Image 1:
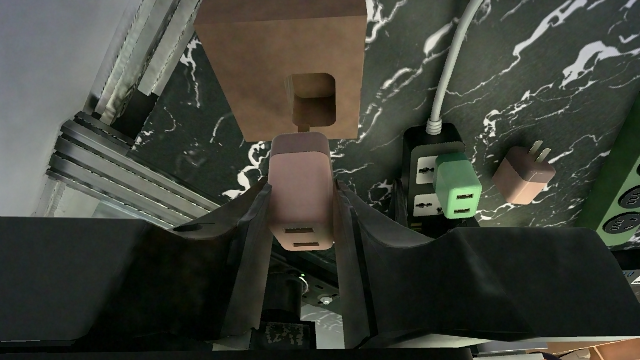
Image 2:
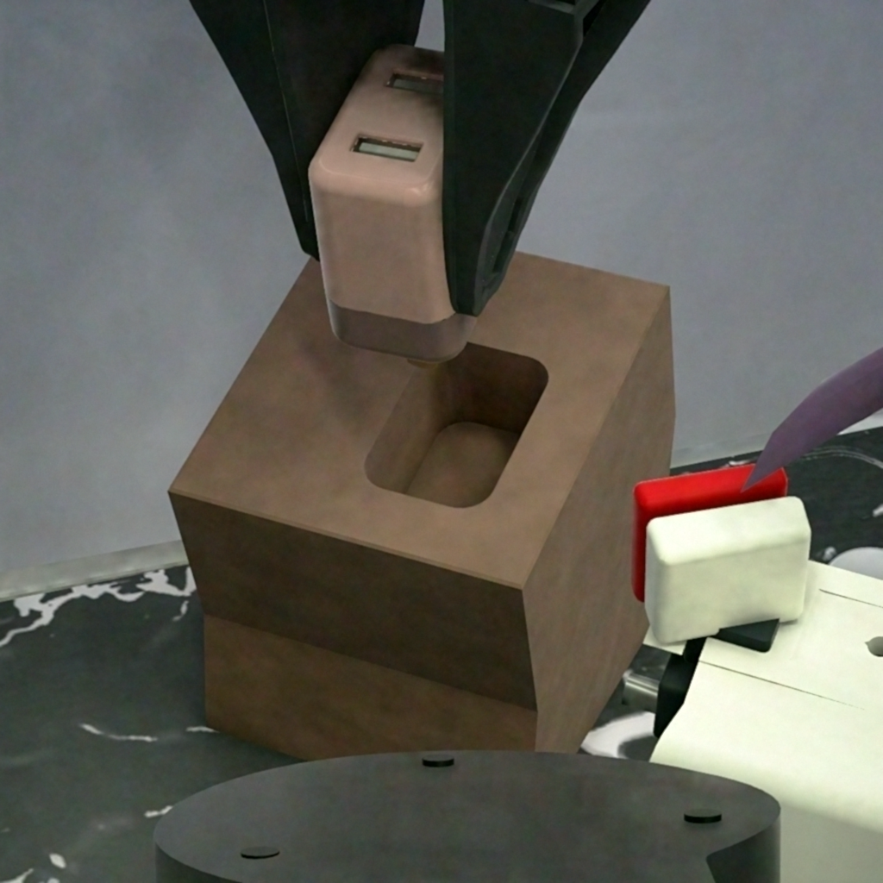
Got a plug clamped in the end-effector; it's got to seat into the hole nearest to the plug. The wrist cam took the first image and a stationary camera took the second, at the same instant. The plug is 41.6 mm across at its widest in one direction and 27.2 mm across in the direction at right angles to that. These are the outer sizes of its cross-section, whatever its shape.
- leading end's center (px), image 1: (305, 132)
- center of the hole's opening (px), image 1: (312, 103)
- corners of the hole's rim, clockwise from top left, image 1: (282, 74), (335, 72), (336, 126), (293, 127)
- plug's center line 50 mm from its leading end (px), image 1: (302, 215)
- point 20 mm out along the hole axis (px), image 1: (311, 129)
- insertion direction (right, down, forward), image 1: [0.01, -0.86, 0.50]
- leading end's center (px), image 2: (434, 343)
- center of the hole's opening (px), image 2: (457, 421)
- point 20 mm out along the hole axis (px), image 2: (447, 356)
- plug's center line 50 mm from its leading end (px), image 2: (409, 158)
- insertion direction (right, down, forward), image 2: [0.10, 0.64, 0.76]
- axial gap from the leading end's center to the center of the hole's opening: 22.5 mm
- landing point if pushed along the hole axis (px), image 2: (445, 416)
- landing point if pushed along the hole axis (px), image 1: (307, 102)
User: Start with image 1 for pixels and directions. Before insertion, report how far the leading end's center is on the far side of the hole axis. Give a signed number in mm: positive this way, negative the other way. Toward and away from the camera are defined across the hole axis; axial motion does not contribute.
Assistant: -0.1
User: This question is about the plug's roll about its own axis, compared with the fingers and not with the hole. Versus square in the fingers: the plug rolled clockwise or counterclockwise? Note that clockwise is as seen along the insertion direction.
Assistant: counterclockwise
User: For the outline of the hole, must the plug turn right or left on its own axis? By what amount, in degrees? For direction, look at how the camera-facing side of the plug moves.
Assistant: right, 4°
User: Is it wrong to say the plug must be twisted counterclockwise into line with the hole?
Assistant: Yes
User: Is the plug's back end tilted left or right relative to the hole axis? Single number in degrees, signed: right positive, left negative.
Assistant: 0
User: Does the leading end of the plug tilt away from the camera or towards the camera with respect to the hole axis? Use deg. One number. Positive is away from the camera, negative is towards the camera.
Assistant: +1
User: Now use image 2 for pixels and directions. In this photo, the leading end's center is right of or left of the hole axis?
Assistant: left
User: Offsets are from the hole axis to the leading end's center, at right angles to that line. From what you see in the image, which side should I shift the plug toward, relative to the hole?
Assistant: The right
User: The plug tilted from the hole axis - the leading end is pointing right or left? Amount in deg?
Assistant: left, 1°
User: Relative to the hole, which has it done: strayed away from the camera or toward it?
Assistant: away
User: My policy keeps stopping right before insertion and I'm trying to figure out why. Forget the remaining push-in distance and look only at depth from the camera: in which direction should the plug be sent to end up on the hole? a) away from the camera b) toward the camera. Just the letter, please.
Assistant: b
